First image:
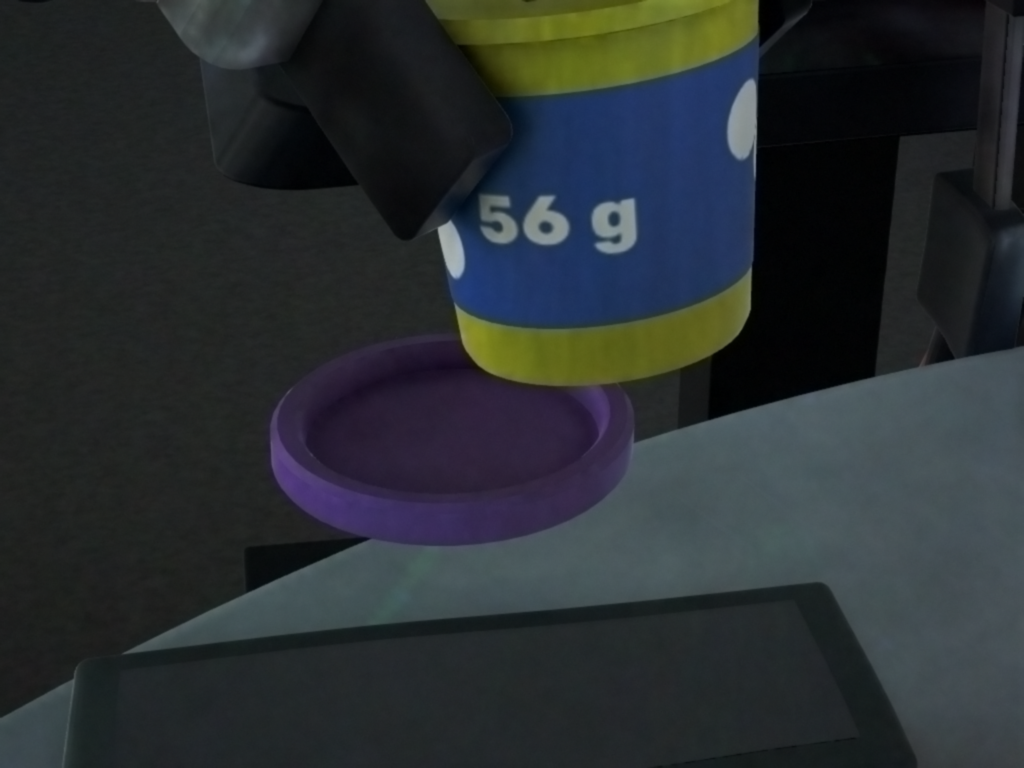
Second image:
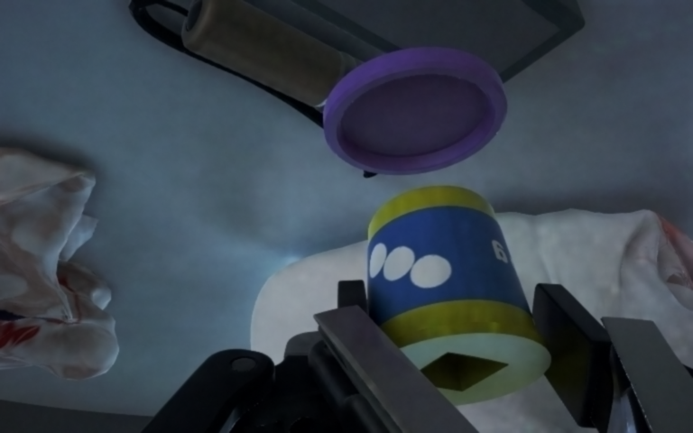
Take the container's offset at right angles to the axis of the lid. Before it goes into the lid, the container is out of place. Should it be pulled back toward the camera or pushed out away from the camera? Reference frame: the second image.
Pulled back

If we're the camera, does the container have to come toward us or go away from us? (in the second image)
toward us

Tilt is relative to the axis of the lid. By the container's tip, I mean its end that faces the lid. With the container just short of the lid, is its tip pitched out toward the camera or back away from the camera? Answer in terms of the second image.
Back away from the camera

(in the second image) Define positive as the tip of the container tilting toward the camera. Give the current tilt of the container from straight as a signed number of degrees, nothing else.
-9

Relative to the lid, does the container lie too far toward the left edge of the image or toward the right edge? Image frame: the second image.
It lies too far toward the right edge.

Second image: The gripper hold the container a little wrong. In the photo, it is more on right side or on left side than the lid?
Right side
